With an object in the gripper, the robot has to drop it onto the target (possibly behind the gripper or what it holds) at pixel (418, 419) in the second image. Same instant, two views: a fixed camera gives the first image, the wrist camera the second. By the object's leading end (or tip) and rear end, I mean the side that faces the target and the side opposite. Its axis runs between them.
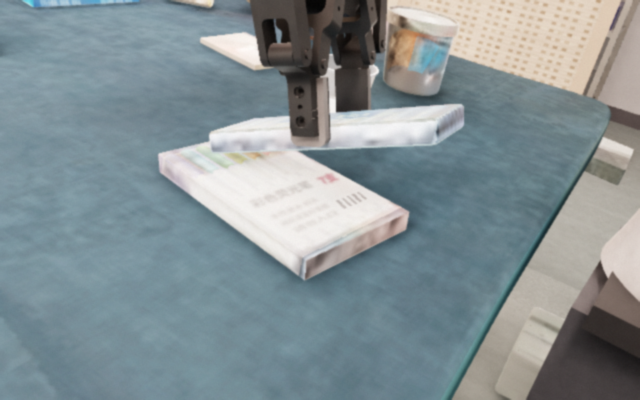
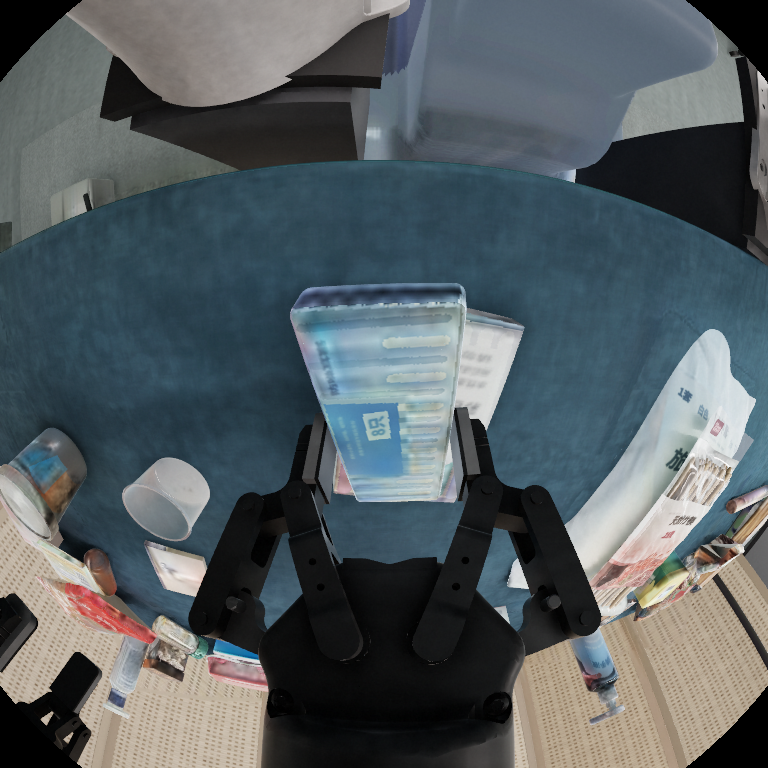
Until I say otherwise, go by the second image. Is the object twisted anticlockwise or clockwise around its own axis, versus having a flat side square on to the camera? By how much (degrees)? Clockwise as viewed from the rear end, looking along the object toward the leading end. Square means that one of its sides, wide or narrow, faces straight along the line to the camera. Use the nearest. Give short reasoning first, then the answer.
Across its leading end, its midline runs from [337, 419] to [450, 414]
Square to the camera, that would run from [337, 417] to [449, 415]
So it's rolled about 2° anticlockwise
Answer: Anticlockwise, 2°
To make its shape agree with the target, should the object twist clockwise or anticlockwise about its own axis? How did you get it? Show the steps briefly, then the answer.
Across its leading end, its midline runs from [337, 419] to [450, 414]
Matched to the target, that would run from [336, 410] to [446, 423]
So it's rolled about 15° anticlockwise
Answer: Clockwise
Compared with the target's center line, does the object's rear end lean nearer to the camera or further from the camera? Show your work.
If it were straight, the object would be seen about 32° from end-on
It's seen about 54° from end-on
Its rear end leans 54 - 32 = 22° further from the camera, so its leading end points nearer to the camera
Answer: Further
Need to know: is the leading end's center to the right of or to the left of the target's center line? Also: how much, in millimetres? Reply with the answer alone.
Left, 12.6 mm
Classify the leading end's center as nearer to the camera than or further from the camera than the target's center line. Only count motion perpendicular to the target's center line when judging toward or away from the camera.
Nearer
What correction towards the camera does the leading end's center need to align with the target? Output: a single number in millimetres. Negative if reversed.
-24.8
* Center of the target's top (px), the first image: [280, 182]
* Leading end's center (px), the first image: [332, 141]
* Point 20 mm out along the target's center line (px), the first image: [284, 153]
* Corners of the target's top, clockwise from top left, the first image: [151, 152], [262, 128], [410, 211], [306, 260]
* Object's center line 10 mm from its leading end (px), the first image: [330, 124]
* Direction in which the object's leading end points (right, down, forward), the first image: [0.13, 0.96, 0.25]
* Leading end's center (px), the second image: [393, 417]
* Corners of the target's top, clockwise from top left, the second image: [358, 290], [525, 325], [457, 505], [327, 493]
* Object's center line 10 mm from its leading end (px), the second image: [393, 434]
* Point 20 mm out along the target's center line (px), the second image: [423, 439]
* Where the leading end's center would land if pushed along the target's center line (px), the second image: [389, 387]
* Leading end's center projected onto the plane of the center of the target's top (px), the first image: [323, 186]
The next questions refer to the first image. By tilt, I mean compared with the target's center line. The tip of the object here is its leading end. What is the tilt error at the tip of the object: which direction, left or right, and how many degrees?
Right, 18°
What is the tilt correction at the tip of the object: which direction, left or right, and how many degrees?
Left, 18°
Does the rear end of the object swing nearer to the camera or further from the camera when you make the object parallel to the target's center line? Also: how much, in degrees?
Nearer, 13°
